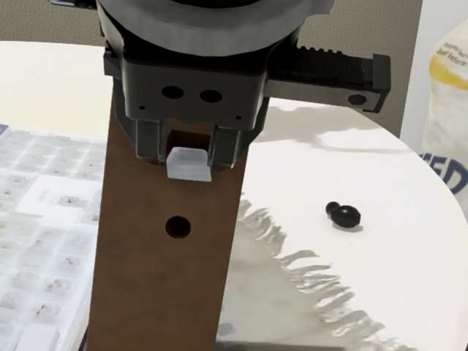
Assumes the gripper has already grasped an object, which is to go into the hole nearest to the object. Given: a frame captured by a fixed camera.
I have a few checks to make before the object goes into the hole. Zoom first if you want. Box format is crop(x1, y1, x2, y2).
crop(140, 90, 250, 200)
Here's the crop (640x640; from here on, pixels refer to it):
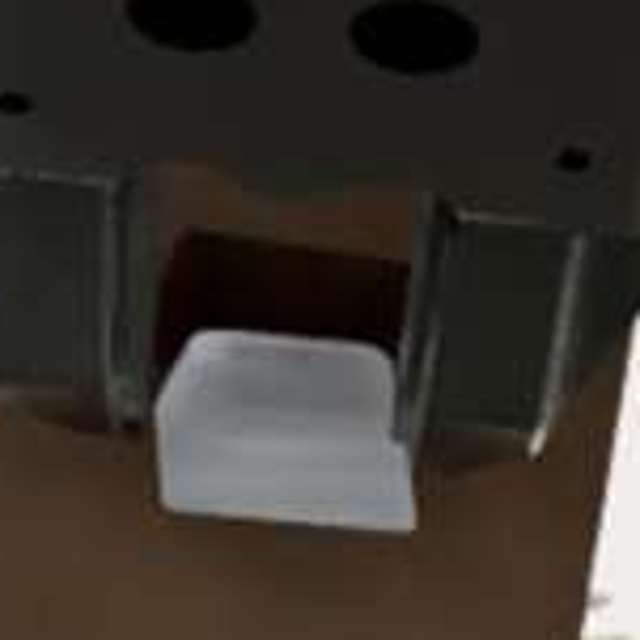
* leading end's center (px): [282, 370]
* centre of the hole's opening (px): [291, 318]
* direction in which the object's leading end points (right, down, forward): [-0.11, -0.45, 0.89]
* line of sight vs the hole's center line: 20 degrees
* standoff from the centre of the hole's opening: 8.3 mm
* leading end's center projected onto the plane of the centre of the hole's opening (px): [292, 327]
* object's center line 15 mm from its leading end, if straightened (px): [263, 452]
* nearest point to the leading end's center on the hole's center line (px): [281, 360]

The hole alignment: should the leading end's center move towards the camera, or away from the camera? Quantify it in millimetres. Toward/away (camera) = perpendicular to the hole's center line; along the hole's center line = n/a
towards, 0.6 mm

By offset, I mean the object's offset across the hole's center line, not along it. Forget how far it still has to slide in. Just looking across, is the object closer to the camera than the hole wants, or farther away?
farther away

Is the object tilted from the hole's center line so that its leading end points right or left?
left

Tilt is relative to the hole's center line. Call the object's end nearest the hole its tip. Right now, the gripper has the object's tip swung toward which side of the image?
Left

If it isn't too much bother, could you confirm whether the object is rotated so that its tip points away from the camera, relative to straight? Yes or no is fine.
No

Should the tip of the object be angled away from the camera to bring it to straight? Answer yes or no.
yes
